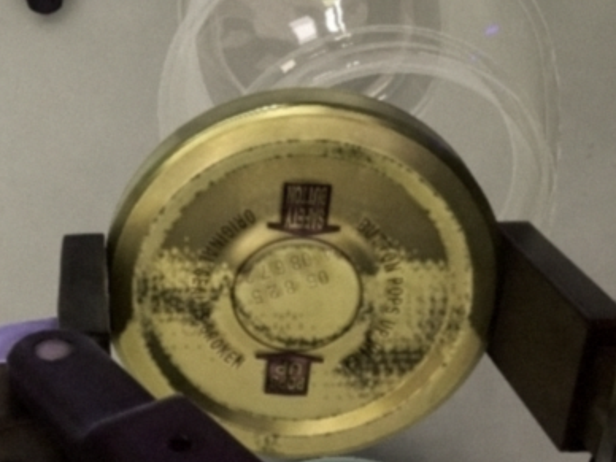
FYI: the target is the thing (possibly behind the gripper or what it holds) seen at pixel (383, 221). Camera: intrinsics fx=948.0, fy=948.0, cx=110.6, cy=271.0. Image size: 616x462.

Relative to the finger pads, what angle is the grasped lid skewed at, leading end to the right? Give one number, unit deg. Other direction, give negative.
7

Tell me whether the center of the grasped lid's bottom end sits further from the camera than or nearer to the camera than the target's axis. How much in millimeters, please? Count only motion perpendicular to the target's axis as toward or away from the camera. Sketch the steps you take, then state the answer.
Leading end at (294, 273), target at (383, 221)
Gap along the axis ≈ 6.9 mm
Pushed straight on, it lands at (291, 256)
Its miss has a component of 12.9 px further from the camera
Scale that way ≈ 5.05 px/mm
Offset = 12.9 / 5.05 = 2.6 mm
=> further, 2.6 mm

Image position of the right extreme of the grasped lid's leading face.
(490, 226)

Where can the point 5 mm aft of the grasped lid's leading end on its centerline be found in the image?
(296, 286)

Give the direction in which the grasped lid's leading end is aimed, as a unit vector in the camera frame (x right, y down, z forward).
[0.10, -0.43, 0.90]

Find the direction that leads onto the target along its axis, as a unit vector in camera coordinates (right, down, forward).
[0.11, -0.45, 0.89]

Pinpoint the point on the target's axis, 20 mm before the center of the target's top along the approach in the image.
(402, 271)

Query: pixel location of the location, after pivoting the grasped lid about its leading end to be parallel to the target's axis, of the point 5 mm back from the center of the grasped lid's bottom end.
(295, 286)
